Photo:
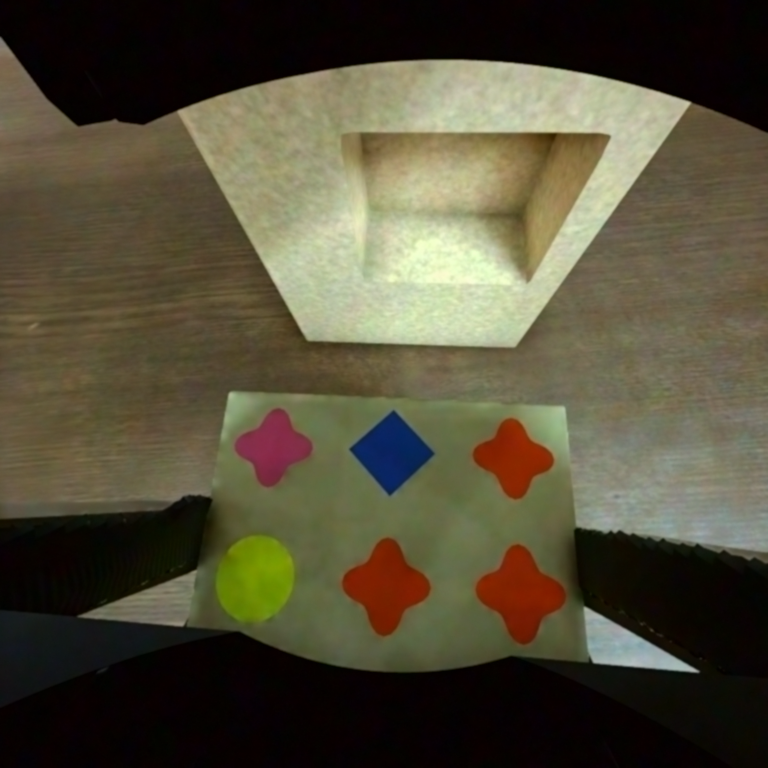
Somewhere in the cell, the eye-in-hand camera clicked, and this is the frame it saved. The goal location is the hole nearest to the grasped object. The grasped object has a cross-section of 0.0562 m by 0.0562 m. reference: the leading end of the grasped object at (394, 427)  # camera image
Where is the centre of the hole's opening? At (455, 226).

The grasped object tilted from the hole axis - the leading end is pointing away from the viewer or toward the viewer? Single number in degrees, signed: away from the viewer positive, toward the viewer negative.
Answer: 0

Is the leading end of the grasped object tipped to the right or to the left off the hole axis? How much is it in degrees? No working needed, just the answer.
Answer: 0°

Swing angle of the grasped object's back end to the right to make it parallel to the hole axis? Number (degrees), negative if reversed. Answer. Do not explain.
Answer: 0

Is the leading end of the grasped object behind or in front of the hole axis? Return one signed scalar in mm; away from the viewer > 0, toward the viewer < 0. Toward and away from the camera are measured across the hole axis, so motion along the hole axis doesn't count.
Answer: -2.1

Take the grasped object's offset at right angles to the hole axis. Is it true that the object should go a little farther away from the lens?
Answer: Yes

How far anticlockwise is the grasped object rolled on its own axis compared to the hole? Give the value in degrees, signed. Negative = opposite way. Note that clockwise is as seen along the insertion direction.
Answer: -1

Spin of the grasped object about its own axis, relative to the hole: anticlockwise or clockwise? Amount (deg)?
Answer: 1° clockwise

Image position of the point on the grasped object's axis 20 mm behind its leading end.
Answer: (390, 518)

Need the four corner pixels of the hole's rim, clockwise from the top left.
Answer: (338, 131), (616, 132), (528, 285), (363, 281)

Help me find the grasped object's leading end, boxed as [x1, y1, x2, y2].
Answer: [228, 384, 567, 450]

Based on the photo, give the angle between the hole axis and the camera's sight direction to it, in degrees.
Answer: 51

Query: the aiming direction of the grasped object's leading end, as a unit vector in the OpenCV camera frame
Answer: [0.06, -0.95, 0.31]

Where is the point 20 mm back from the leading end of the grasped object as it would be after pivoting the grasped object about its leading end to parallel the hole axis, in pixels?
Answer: (390, 518)

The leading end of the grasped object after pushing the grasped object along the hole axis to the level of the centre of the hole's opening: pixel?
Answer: (404, 222)
